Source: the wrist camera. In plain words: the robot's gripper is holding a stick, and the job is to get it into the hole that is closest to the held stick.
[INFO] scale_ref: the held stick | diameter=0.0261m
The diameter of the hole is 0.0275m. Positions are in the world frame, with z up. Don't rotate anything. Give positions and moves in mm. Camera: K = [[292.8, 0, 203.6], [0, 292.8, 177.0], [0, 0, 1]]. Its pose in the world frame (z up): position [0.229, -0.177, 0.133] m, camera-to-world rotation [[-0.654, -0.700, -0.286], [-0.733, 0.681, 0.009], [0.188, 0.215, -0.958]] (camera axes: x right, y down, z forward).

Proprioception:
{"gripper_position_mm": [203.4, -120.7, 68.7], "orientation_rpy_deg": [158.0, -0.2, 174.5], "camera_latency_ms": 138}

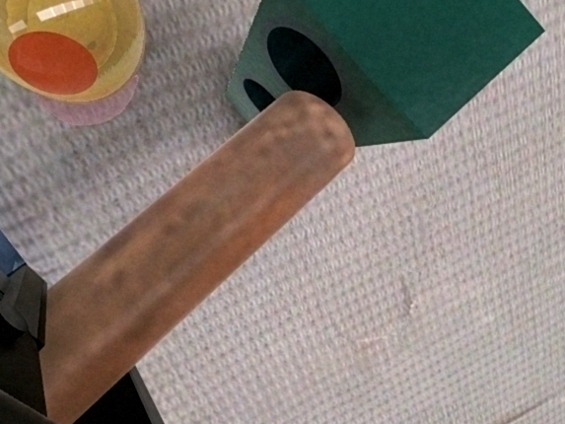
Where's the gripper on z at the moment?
68.7
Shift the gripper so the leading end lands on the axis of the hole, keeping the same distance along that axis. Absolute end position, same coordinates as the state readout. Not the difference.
[216.8, -120.7, 62.8]
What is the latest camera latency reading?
138 ms
